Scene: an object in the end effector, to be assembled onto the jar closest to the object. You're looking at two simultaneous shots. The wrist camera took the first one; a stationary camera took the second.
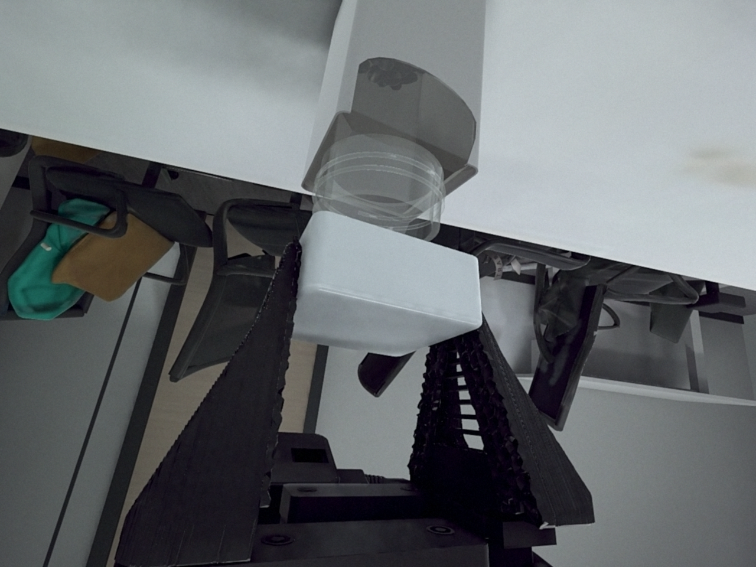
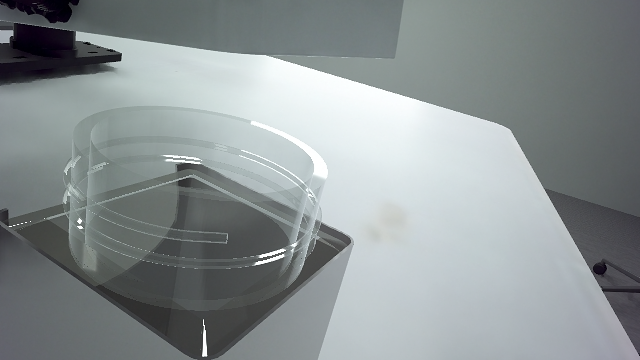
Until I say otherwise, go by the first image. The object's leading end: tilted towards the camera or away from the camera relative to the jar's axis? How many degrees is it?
8° away
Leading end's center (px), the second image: (211, 40)
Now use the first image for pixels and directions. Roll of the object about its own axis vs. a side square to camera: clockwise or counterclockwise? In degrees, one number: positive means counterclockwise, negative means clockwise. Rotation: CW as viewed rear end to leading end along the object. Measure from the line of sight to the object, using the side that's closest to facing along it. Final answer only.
-22
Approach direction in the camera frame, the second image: [-0.24, 0.90, 0.36]
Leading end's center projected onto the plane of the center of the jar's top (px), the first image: (376, 220)
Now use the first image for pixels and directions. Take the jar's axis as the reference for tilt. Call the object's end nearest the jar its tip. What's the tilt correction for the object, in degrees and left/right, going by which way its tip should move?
3° right
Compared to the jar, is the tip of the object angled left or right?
Left.
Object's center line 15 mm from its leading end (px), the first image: (367, 307)
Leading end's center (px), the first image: (369, 270)
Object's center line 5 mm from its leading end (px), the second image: (211, 13)
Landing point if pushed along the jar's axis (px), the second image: (196, 140)
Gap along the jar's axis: 21 mm
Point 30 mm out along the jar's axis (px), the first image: (366, 294)
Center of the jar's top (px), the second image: (210, 144)
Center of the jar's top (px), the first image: (375, 224)
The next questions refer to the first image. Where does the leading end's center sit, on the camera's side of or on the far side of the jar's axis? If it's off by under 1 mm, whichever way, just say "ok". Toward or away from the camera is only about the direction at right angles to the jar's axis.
Camera's side
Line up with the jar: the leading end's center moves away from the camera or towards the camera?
Away
